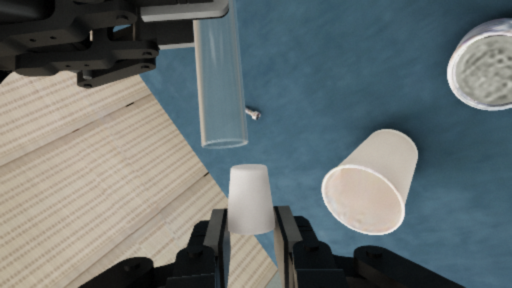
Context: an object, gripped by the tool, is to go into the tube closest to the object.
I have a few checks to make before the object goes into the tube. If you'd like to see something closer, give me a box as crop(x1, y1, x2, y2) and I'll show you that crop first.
crop(160, 90, 330, 260)
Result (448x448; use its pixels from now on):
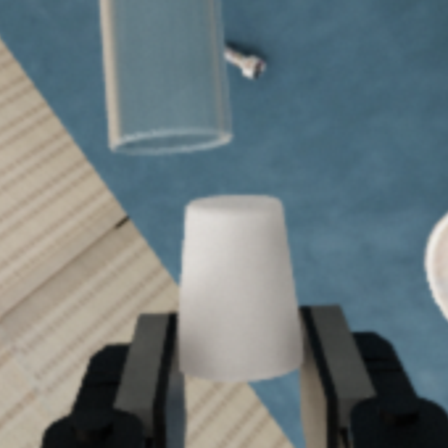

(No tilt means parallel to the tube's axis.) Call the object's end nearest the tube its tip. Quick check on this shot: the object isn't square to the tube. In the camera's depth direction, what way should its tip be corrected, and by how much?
Away from the camera, 13°

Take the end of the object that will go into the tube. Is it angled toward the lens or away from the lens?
Toward the lens

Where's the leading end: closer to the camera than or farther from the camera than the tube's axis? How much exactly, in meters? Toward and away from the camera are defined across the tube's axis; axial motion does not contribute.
Unclear from this view: probably between 0.017 m closer and 0.004 m closer. I'd look again from closer, or from another side.

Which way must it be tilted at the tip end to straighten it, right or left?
left

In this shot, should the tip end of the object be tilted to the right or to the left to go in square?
It should be tilted to the left.
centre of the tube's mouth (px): (171, 145)
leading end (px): (234, 201)
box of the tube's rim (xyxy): [117, 135, 226, 154]
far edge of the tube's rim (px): (174, 152)
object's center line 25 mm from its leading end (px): (239, 355)
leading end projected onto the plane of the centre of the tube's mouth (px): (227, 130)
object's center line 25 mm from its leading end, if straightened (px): (248, 361)
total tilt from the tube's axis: 14°
